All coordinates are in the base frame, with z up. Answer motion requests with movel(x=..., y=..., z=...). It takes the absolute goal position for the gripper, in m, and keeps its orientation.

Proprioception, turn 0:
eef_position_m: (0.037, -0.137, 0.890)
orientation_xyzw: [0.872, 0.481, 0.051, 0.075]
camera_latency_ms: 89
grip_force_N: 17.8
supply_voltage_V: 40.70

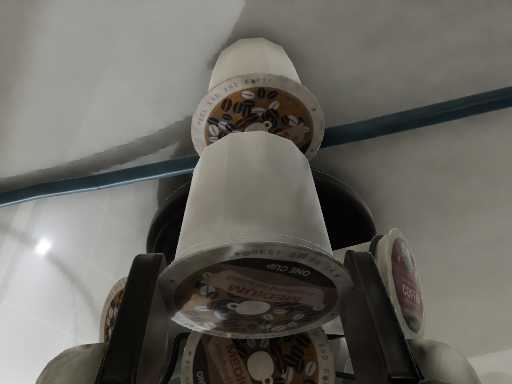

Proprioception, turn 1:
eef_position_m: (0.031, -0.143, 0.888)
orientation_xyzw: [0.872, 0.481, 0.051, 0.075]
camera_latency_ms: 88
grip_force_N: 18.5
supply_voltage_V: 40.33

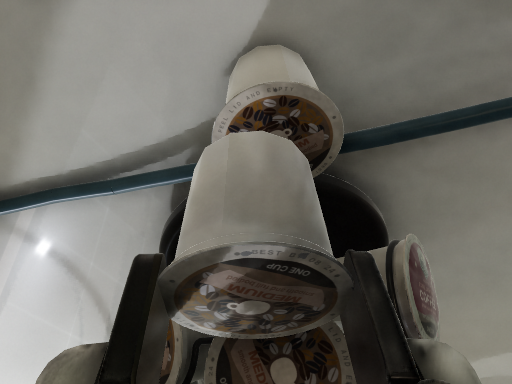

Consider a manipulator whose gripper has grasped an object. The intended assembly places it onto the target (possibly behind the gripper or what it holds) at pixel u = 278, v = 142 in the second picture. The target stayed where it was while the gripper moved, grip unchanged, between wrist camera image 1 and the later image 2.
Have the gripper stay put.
movel(x=0.031, y=-0.143, z=0.888)
